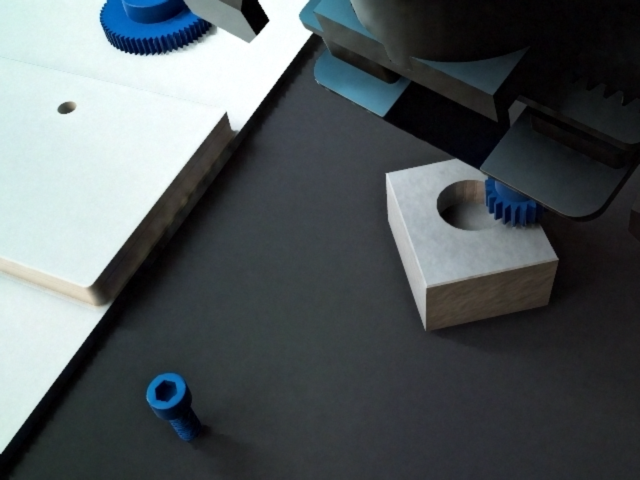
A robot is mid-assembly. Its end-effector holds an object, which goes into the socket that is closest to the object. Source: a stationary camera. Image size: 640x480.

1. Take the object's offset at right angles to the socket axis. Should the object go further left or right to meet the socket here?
left
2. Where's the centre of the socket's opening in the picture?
[471, 204]
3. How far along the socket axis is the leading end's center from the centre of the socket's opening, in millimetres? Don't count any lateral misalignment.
4 mm
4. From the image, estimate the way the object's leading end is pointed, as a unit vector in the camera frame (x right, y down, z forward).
[0.22, 0.51, 0.83]
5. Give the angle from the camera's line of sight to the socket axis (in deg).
42
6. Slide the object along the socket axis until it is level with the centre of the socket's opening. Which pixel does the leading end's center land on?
[516, 207]
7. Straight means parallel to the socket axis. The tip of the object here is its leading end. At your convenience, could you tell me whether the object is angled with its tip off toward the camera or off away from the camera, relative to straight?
Away
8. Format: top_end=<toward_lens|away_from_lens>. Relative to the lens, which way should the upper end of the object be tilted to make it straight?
top_end=away_from_lens
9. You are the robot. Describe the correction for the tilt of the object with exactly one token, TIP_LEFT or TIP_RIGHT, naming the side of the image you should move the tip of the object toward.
TIP_LEFT
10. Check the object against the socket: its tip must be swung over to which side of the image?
Left
